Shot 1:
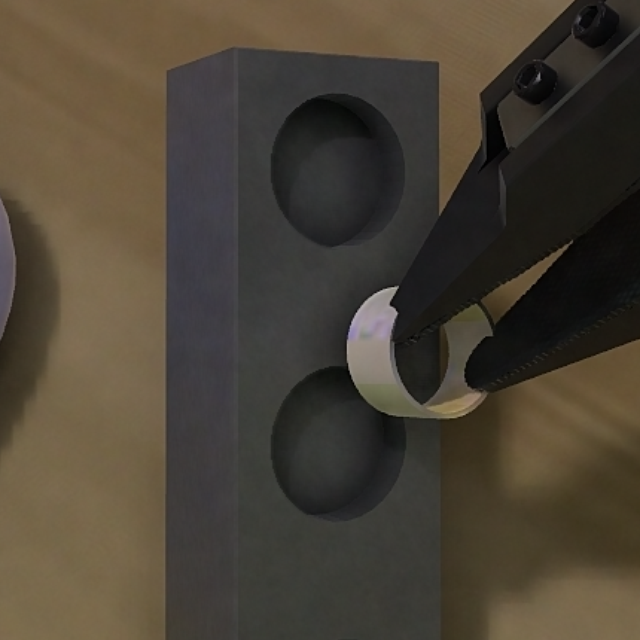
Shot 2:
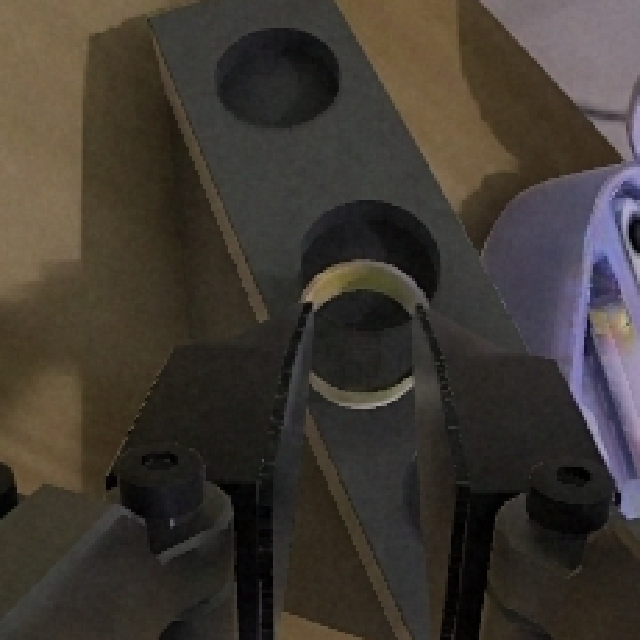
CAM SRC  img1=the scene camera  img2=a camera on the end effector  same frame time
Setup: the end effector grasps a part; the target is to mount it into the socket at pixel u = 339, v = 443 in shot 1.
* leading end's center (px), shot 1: [401, 351]
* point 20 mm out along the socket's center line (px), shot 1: [413, 460]
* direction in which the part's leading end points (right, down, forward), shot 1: [-0.43, 0.08, 0.90]
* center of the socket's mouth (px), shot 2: [369, 263]
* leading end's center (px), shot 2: [361, 345]
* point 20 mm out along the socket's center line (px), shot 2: [375, 204]
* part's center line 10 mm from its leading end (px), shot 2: [363, 326]
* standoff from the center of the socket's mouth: 5.0 mm
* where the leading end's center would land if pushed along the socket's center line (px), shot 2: [360, 356]
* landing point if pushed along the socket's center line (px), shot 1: [383, 349]
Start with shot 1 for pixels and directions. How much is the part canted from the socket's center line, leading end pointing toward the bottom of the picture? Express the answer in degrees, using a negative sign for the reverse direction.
4
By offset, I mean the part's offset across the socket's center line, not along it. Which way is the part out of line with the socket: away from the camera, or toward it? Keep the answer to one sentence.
It is out of line away from the camera.
